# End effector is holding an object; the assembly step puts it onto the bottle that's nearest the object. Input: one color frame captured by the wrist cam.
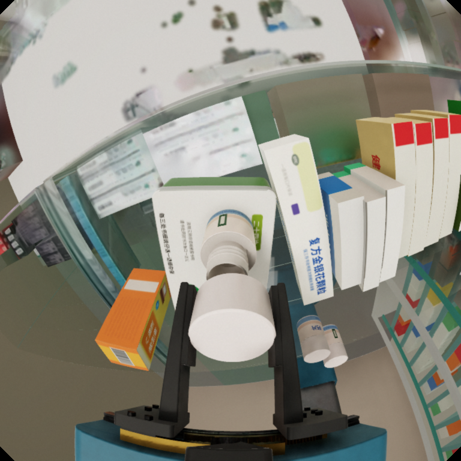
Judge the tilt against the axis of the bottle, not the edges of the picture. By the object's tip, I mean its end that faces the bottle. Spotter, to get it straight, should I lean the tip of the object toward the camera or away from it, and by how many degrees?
Toward the camera, 5°
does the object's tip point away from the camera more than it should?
yes
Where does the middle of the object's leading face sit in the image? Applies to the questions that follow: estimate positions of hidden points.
(232, 302)
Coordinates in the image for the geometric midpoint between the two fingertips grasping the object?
(232, 292)
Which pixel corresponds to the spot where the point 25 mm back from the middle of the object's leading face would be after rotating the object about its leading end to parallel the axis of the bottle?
(231, 340)
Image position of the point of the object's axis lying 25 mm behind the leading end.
(232, 338)
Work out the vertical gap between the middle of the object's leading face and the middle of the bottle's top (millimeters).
20.2 mm
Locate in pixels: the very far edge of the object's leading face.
(231, 326)
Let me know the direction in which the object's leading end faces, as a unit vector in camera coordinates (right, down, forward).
[0.02, -0.40, 0.92]
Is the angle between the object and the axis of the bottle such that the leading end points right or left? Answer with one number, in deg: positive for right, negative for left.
0
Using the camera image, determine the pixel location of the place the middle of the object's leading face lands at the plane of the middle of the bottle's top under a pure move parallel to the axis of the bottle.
(233, 278)
